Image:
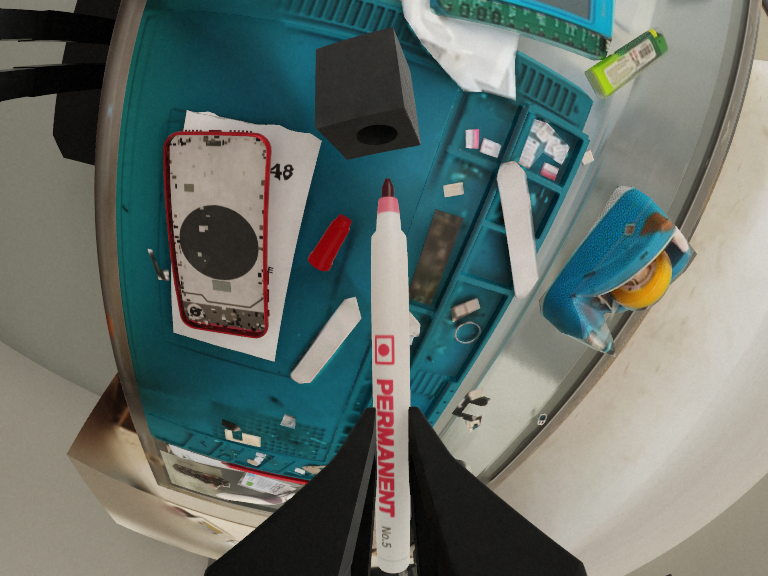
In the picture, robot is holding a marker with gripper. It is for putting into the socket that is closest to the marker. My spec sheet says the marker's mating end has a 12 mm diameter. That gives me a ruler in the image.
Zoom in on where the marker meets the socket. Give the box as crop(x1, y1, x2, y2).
crop(260, 30, 520, 290)
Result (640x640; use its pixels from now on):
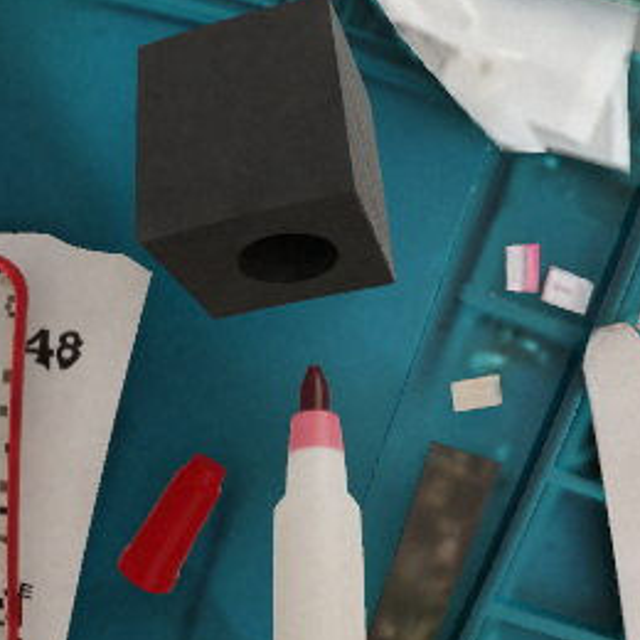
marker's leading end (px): [314, 364]
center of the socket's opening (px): [288, 259]
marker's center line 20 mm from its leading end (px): [316, 497]
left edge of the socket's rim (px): [236, 264]
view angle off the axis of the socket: 60°
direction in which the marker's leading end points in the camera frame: [-0.02, -0.99, 0.11]
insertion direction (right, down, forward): [-0.08, -0.99, 0.08]
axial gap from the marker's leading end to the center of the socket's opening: 20 mm
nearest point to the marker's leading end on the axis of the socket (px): [297, 377]
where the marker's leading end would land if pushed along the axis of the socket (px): [303, 243]

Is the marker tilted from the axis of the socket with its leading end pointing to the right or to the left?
right

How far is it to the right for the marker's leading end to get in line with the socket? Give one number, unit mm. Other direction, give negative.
-3

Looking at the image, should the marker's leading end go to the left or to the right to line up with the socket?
left

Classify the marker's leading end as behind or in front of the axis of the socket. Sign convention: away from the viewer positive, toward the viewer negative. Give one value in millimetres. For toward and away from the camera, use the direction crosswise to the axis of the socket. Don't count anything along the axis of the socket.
-4

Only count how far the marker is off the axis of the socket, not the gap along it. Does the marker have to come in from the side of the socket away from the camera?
No
